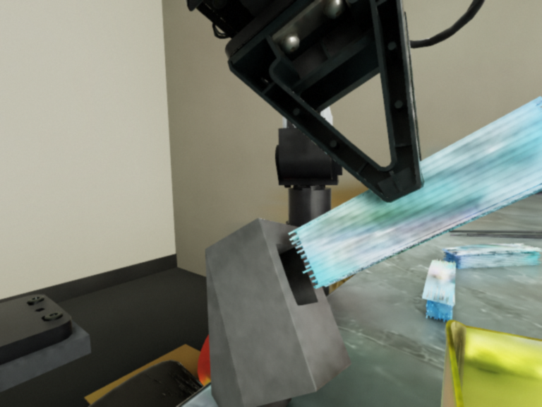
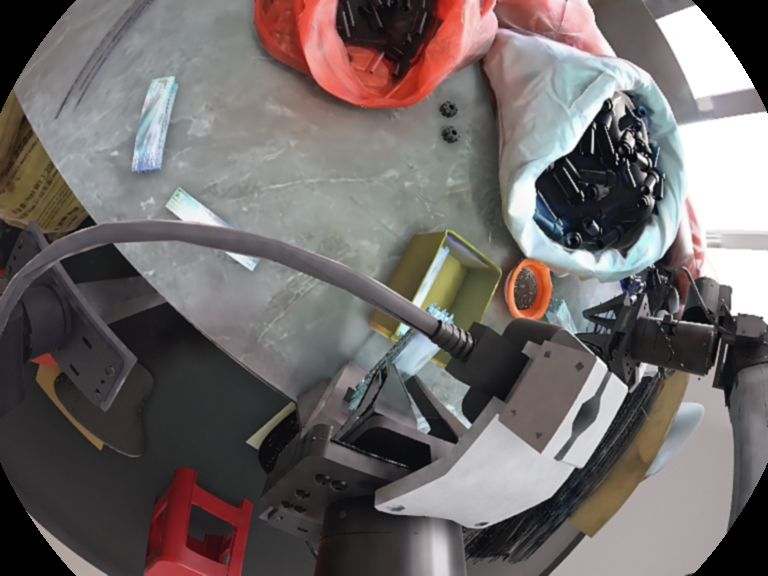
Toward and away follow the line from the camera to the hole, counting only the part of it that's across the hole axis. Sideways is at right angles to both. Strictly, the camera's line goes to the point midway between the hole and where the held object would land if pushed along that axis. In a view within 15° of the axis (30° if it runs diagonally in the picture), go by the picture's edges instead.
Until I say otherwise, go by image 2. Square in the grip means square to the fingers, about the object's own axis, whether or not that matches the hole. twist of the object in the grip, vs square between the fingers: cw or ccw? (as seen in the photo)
cw
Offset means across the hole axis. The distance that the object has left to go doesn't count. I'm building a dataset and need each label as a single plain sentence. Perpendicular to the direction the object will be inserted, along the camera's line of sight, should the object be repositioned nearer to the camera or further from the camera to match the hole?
It should be repositioned further from the camera.
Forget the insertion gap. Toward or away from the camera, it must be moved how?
Away from the camera
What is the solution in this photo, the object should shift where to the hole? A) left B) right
A
